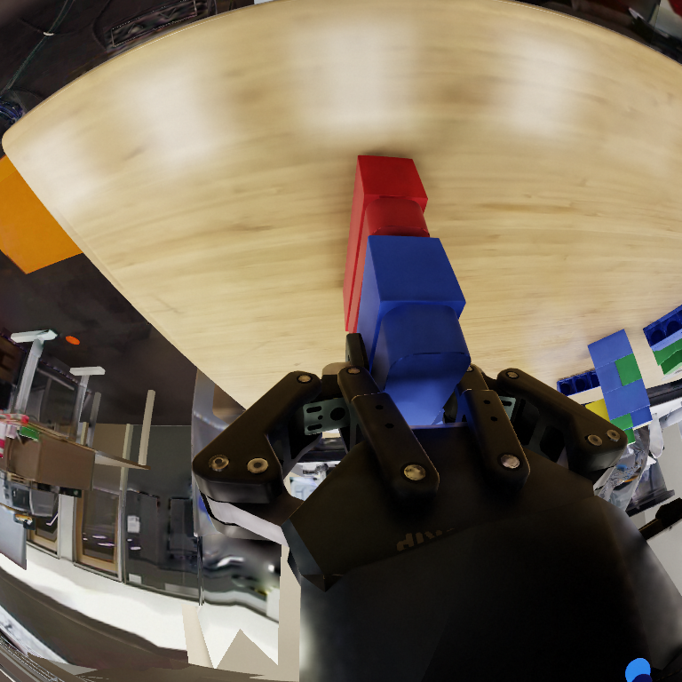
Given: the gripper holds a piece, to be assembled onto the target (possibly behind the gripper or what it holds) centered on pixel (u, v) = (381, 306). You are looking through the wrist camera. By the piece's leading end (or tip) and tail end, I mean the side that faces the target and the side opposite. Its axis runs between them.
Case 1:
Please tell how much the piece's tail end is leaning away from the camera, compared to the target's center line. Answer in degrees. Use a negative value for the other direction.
-8
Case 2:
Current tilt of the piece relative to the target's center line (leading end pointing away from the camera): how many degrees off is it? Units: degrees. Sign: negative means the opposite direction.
8
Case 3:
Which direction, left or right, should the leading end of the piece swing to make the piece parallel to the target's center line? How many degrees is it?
2° right
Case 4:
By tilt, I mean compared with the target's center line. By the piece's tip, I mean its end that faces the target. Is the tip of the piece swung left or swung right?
It's swung left.
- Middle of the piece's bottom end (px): (384, 330)
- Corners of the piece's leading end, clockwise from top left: (367, 234), (440, 237), (393, 386), (349, 388)
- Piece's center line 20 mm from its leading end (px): (389, 361)
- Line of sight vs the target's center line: 56°
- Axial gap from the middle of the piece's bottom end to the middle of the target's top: 16.1 mm
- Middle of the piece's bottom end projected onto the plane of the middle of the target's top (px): (381, 306)
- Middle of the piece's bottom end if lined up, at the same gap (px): (385, 331)
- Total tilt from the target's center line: 8°
